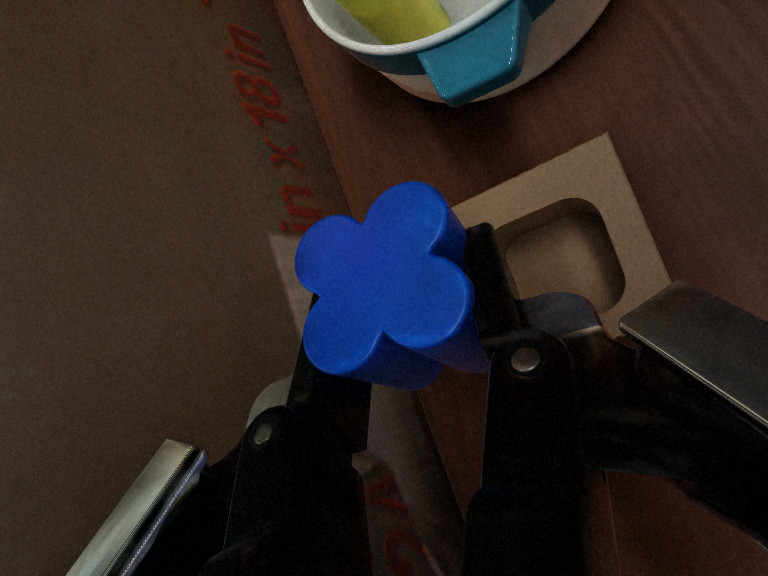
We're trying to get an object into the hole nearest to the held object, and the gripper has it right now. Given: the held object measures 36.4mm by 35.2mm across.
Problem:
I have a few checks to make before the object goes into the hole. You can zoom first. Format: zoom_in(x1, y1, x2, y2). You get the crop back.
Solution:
zoom_in(260, 100, 730, 570)
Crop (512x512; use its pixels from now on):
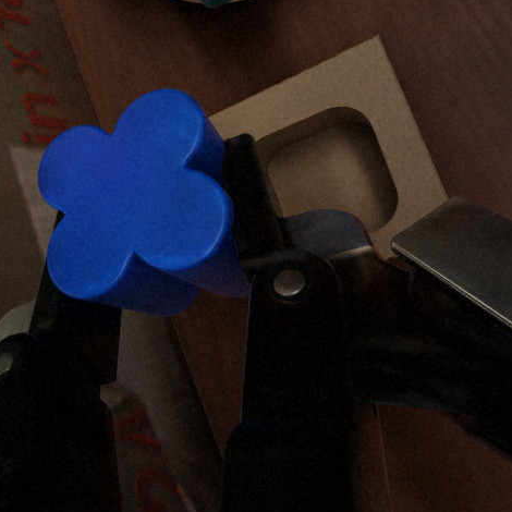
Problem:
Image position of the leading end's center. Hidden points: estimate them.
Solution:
(191, 238)
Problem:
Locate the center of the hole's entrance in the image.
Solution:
(314, 181)
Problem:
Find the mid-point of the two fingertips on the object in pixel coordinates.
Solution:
(166, 199)
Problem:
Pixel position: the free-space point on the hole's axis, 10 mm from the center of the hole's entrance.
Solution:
(306, 178)
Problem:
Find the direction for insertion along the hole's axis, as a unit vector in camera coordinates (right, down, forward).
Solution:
[0.54, 0.04, 0.84]
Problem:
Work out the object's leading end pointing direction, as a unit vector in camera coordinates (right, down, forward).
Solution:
[0.43, 0.28, 0.86]
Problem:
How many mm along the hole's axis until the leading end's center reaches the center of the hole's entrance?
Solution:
Can't tell exactly when looking along the axis: probably 25 to 41 mm. A side view would settle it.
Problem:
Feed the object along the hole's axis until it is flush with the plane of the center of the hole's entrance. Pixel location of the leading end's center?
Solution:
(242, 236)
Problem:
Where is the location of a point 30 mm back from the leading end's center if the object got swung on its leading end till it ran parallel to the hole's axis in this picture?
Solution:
(126, 240)
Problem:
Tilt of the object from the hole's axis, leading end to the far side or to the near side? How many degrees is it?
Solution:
Far side, 5°
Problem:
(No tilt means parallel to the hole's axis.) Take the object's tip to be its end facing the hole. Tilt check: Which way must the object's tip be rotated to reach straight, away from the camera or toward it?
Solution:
The tip must be rotated 5° toward the camera.
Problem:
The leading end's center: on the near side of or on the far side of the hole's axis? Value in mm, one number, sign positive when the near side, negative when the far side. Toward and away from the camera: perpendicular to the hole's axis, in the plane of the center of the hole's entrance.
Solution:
-20.0
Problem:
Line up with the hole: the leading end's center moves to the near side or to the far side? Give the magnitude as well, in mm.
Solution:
Near side, 20.0 mm
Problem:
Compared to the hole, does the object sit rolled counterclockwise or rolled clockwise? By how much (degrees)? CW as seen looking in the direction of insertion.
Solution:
Counterclockwise, 1°
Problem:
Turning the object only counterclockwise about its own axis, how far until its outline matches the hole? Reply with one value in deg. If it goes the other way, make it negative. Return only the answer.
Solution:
-1
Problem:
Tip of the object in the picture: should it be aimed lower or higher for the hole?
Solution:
higher
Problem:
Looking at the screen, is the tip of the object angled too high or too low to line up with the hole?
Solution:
Too low
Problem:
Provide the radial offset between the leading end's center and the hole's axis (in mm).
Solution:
27.6 mm
